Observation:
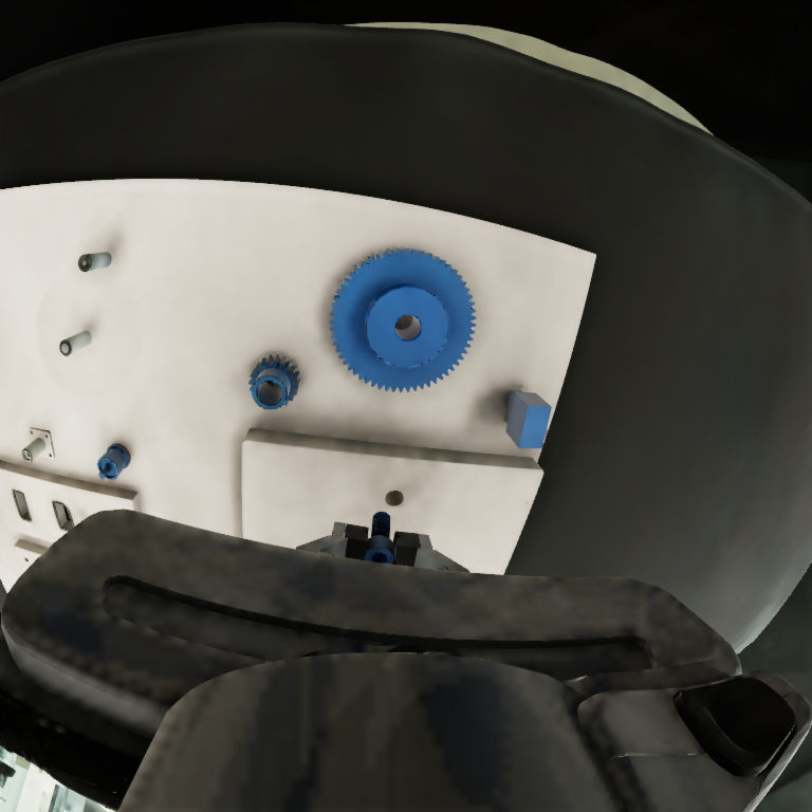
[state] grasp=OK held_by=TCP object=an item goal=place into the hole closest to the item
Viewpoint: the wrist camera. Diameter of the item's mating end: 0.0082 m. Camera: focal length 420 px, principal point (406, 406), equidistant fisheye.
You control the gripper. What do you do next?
Tilt the item's rear end 7.5 degrees right, pivoting on its leading end. Shift the item 7.6 mm right. Then guide it straight in.
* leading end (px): (381, 517)
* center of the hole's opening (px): (394, 498)
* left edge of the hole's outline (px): (385, 500)
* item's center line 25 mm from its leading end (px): (378, 553)
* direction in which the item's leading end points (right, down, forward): [0.00, -0.37, 0.93]
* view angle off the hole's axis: 35.4 degrees
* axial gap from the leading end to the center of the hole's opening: 12.9 mm
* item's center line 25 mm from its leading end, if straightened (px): (386, 553)
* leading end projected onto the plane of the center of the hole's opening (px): (379, 501)
